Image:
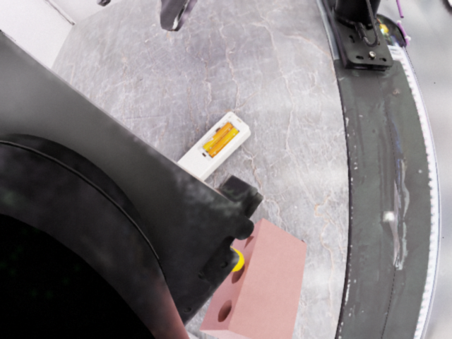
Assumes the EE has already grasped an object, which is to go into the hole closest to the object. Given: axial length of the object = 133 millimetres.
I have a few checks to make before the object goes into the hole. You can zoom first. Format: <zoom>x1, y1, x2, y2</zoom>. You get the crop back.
<zoom>190, 230, 290, 330</zoom>
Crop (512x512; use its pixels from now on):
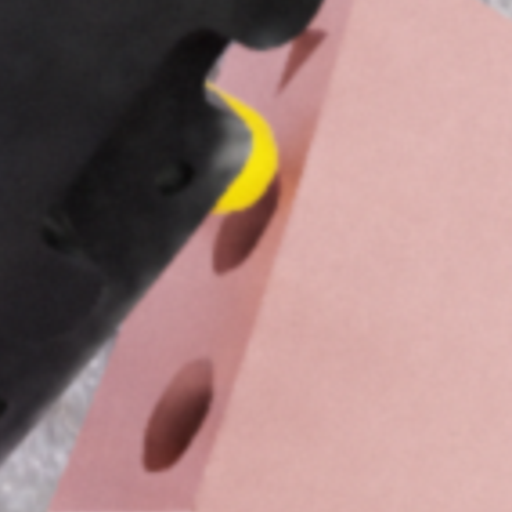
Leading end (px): [258, 177]
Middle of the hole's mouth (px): [245, 220]
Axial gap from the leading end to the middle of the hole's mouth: 1.6 mm
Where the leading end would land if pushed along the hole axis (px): [266, 182]
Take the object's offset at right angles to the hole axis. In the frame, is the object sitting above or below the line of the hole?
Above
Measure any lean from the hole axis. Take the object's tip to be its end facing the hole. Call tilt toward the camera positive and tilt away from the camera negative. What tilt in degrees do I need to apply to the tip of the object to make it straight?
+13°
